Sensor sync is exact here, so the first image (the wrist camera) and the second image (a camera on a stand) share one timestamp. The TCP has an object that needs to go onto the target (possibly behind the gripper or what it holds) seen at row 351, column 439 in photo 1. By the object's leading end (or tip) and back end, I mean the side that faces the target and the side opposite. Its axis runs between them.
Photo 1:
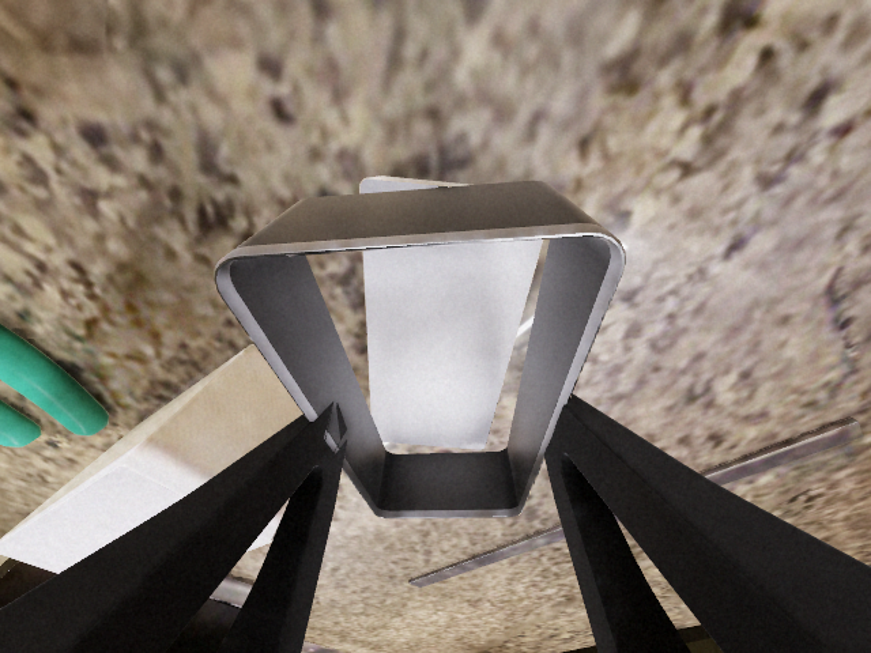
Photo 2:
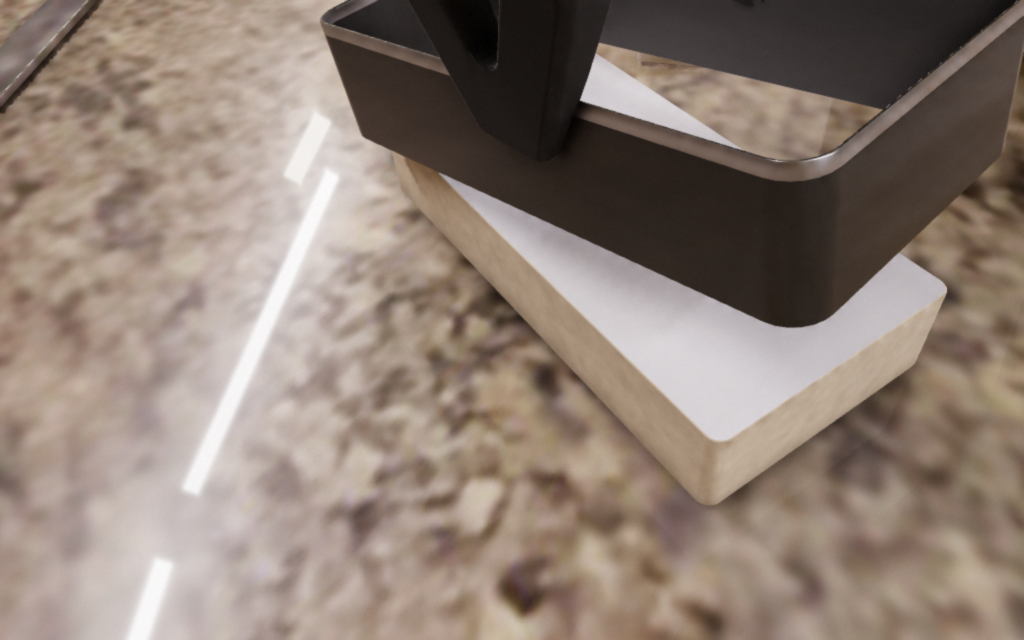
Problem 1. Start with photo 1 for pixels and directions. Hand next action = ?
Swing the object's back end 10° to the near side, pivoting on its leading end. Turn it 9° clockwise, as seen from its back end. Then push it straight on.
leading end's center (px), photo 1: [438, 375]
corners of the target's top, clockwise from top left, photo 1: [357, 174], [558, 194], [484, 451], [370, 441]
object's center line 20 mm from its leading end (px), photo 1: [437, 438]
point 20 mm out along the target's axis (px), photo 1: [437, 393]
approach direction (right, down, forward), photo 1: [0.03, -0.50, 0.86]
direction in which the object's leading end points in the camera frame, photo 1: [0.01, -0.65, 0.76]
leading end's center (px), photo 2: [629, 135]
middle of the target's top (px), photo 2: [626, 191]
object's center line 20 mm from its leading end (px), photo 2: [614, 23]
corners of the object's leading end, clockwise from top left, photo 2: [350, 132], [536, 26], [1019, 139], [805, 343]
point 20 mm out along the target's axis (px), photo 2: [628, 97]
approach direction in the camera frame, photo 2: [0.08, 0.66, 0.75]
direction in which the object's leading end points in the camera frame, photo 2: [0.21, 0.74, 0.64]
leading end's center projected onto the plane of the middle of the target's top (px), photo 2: [627, 191]
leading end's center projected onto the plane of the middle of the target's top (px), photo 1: [438, 351]
